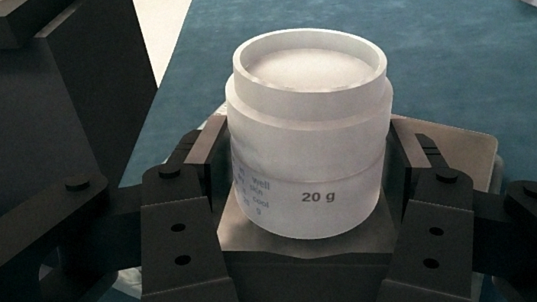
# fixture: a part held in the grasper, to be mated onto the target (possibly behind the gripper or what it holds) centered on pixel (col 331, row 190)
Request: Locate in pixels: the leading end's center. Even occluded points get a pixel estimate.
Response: [307, 189]
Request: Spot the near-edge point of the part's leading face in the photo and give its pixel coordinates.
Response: [310, 242]
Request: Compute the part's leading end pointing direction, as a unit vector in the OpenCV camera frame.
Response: [-0.03, 0.89, 0.46]
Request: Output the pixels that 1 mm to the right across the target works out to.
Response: 2.9
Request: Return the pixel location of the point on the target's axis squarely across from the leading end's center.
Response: [330, 177]
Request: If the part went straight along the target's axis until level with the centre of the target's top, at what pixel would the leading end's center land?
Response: [308, 202]
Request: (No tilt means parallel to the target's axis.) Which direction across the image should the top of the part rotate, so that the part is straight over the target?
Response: Left
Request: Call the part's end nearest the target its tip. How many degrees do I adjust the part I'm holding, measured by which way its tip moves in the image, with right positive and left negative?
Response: 5°
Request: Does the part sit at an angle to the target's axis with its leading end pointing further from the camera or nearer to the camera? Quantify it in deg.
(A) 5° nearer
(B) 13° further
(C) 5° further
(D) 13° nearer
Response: A
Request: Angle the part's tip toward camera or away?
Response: away
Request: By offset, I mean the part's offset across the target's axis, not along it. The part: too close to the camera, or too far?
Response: Too close
